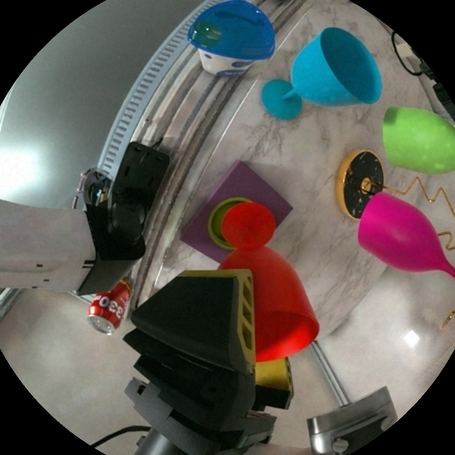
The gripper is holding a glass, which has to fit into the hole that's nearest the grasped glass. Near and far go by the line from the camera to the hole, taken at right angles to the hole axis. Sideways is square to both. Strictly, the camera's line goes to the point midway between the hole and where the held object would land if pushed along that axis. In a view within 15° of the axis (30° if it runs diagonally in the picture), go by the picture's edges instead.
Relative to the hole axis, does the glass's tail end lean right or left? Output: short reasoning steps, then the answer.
Leading end at (248, 227)
50 mm back along its center line: (250, 248)
If it were straight, that would be at (259, 244)
The difference has a component of 9.1 px left
At about 0.87 px/mm, that's 9.1 / 0.87 = 10.5 mm
Its tail end leans asin(10.5 / 50) = 12° that way, so its leading end points right
Answer: Left
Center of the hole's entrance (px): (236, 225)
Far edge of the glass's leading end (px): (259, 247)
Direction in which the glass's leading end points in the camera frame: [0.05, -0.47, 0.88]
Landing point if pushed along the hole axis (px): (244, 220)
